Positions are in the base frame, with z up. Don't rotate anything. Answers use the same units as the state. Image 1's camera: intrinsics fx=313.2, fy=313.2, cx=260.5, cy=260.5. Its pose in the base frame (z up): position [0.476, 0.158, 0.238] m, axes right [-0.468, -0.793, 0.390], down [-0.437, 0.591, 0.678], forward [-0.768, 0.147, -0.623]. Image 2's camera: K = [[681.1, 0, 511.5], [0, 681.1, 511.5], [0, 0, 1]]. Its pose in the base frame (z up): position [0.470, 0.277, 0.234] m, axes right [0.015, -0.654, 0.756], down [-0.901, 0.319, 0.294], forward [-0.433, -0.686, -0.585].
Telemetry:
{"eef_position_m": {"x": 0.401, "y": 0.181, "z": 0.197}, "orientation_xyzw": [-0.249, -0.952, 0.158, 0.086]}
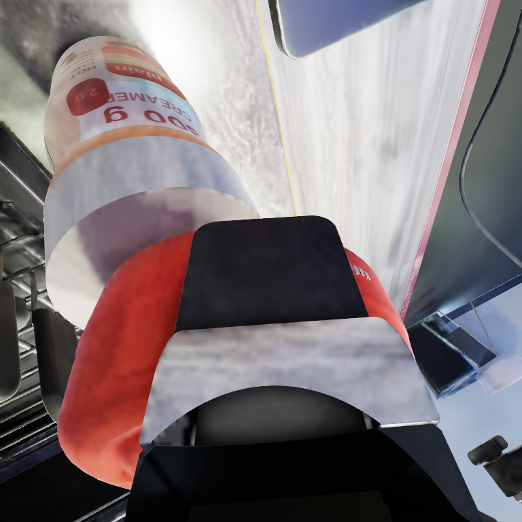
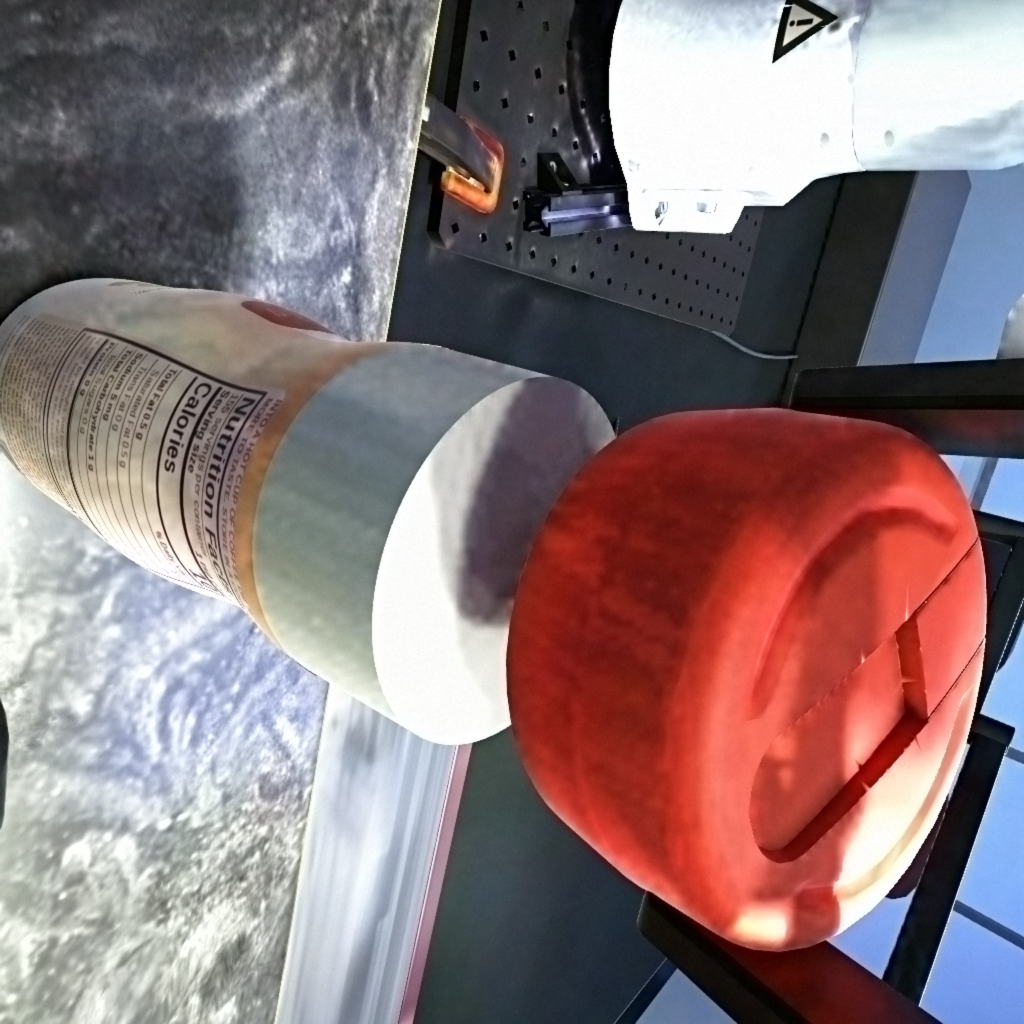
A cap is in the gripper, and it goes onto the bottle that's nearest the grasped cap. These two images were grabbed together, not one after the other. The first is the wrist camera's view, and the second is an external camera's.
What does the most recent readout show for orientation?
[-0.249, -0.952, 0.158, 0.086]
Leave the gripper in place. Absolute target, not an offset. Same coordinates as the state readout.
{"x": 0.401, "y": 0.181, "z": 0.197}
